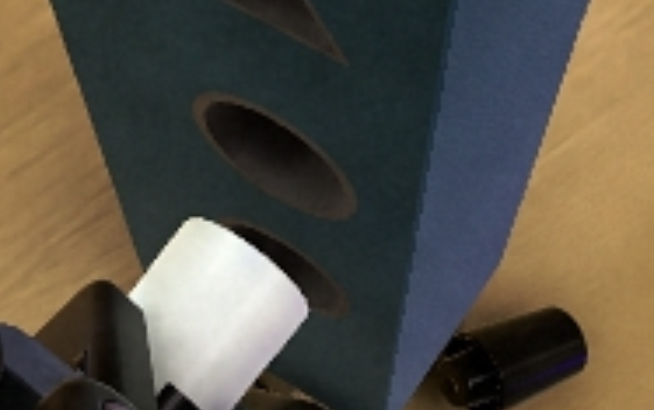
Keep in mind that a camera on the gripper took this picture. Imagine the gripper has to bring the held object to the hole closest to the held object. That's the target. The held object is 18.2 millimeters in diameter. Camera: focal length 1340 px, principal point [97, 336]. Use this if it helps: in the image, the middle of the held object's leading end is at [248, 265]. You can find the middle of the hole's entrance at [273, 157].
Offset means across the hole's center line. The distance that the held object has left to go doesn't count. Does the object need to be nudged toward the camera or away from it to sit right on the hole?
Toward it

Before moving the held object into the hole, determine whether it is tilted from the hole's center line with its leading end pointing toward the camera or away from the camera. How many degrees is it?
Toward, 2.2 degrees

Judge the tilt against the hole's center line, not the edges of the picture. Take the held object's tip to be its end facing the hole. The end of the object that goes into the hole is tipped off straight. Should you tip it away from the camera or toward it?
away

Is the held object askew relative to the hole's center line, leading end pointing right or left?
Right

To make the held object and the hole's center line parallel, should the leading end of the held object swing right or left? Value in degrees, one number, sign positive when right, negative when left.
-3.0

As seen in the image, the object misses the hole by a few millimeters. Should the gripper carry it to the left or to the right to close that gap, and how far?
To the left, 5.0 mm

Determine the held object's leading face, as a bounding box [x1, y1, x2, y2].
[188, 215, 310, 314]

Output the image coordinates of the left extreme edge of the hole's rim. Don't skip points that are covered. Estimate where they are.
[204, 109]

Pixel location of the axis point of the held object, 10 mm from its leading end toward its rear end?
[196, 330]

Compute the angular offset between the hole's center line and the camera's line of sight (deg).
69.6 degrees

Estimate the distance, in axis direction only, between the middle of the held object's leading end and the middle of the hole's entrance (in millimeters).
11.2 mm

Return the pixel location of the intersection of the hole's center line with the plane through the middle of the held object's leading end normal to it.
[219, 232]

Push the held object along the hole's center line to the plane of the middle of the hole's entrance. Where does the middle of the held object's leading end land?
[300, 192]

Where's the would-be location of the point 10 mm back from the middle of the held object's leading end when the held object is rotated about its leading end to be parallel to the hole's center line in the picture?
[200, 332]
